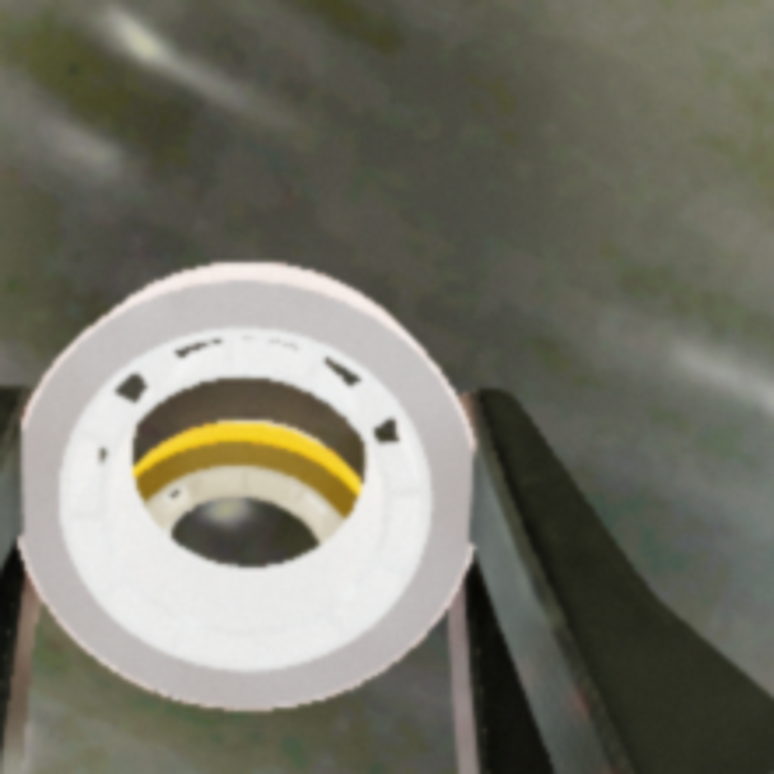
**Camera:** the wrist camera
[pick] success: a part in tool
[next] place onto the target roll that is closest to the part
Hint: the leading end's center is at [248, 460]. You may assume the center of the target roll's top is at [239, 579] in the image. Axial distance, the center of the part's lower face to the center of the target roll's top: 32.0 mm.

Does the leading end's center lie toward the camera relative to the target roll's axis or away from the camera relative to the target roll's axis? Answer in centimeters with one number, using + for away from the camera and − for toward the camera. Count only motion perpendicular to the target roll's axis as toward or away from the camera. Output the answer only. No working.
-2.57

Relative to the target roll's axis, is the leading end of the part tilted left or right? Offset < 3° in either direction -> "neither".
neither

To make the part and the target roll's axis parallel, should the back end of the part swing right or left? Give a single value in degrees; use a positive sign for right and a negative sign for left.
-1
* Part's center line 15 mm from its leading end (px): [245, 501]
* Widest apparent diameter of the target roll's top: 302 px
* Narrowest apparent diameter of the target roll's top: 269 px
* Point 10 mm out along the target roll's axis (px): [235, 604]
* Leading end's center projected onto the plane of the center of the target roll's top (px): [257, 408]
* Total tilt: 2°
